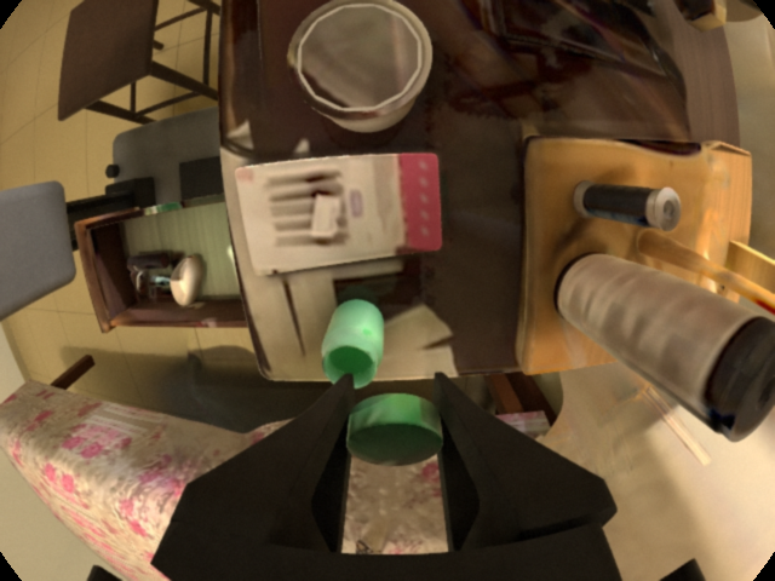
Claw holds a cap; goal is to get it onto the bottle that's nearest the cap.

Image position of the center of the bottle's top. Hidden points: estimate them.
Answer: (349, 368)
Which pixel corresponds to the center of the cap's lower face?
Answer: (394, 419)
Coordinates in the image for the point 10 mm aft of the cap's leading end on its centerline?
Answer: (394, 445)
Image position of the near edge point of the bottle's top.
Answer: (350, 343)
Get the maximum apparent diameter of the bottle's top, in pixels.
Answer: 56
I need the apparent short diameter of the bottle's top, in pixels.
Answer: 45
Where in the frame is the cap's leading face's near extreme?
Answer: (400, 392)
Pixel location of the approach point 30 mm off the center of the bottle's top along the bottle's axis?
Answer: (340, 412)
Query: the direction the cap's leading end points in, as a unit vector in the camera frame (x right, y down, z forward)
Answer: [0.00, -0.57, 0.82]
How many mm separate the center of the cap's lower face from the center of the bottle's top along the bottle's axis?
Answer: 41.2 mm
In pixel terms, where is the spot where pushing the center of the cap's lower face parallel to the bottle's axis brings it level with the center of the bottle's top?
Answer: (392, 354)
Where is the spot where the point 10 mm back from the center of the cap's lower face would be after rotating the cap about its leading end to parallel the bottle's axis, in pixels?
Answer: (394, 440)
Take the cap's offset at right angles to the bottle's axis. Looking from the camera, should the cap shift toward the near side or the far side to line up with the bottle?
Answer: Far side
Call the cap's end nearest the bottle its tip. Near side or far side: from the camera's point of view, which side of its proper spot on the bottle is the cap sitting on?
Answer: Near side
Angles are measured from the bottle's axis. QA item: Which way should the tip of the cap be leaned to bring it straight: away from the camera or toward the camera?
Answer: The tip should be leaned 14.4° away from the camera.
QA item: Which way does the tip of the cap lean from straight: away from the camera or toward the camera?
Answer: The tip leans 14.4° toward the camera.
